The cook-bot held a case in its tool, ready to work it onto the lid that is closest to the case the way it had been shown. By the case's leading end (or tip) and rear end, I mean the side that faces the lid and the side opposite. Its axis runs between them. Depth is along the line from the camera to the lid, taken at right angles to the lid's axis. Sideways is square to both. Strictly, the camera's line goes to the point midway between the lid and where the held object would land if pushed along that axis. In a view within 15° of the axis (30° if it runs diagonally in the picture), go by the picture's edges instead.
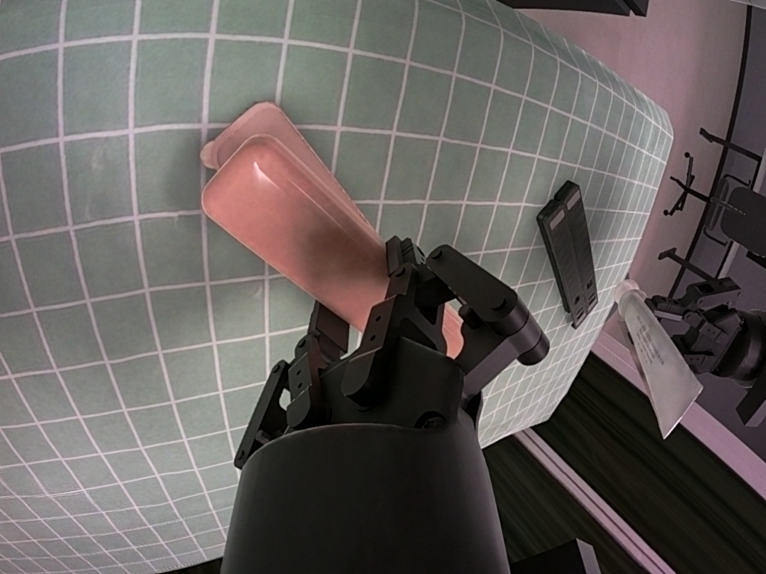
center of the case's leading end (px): (365, 274)
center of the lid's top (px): (333, 237)
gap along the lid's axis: 44.8 mm
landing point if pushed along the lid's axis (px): (333, 242)
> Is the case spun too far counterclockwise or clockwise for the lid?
Counterclockwise
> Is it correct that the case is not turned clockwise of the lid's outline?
Yes
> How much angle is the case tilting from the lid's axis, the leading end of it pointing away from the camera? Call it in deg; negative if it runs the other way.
+10.6
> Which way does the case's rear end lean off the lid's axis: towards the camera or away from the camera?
towards
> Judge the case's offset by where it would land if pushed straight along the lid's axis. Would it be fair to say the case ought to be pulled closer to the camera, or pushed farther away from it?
pulled
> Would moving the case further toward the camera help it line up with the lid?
Yes
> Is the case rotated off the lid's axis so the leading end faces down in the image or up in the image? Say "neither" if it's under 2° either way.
up
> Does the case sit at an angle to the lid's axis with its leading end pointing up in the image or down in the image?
up
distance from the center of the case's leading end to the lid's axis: 3.4 mm
